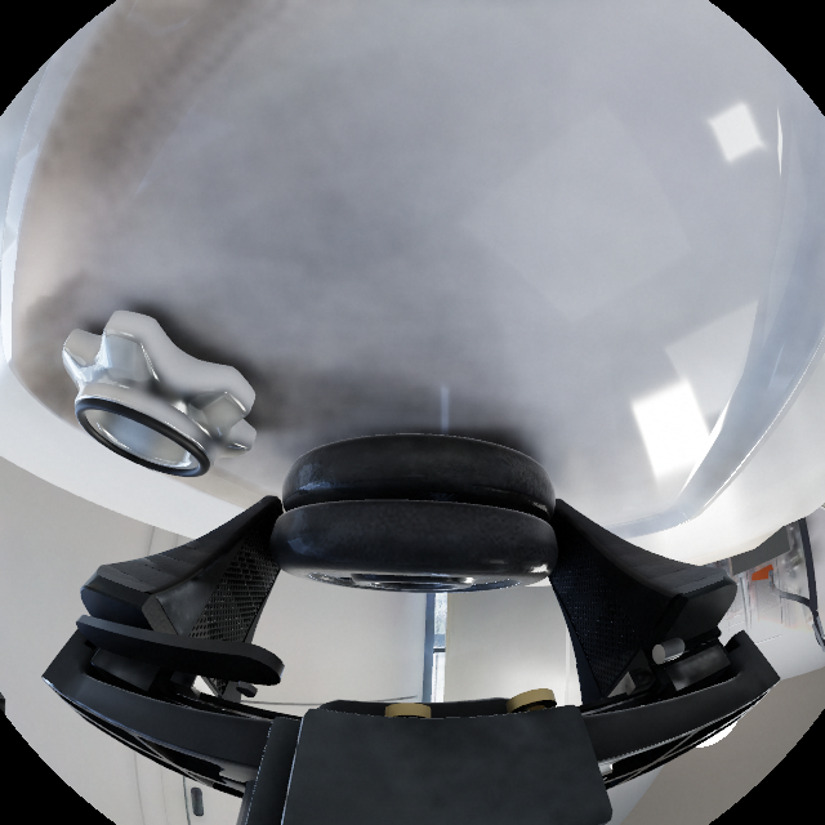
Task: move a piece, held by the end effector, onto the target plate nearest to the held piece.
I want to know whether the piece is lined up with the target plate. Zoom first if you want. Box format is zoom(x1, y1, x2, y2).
zoom(220, 320, 650, 750)
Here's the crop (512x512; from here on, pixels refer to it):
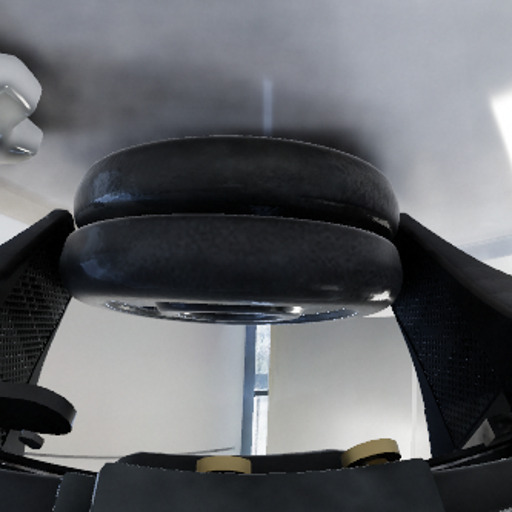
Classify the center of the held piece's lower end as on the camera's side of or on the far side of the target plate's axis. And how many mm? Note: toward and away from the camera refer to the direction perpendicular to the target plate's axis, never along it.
Can't tell exactly from this view: somewhere between 3.0 mm to the camera's side and 6.0 mm to the far side. I'd look again from closer, or from another side.
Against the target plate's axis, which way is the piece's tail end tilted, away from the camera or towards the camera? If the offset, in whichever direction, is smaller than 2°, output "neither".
neither
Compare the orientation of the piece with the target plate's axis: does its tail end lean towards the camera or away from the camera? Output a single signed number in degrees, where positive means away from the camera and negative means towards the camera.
-1
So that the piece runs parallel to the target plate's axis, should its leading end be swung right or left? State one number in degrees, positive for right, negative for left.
0
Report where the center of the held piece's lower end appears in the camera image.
[231, 262]
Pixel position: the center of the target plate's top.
[233, 252]
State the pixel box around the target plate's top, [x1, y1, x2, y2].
[77, 204, 390, 275]
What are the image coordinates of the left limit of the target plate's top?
[84, 240]
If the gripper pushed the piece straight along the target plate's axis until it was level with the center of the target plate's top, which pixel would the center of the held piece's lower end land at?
[231, 252]
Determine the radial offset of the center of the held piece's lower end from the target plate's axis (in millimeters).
0.5 mm
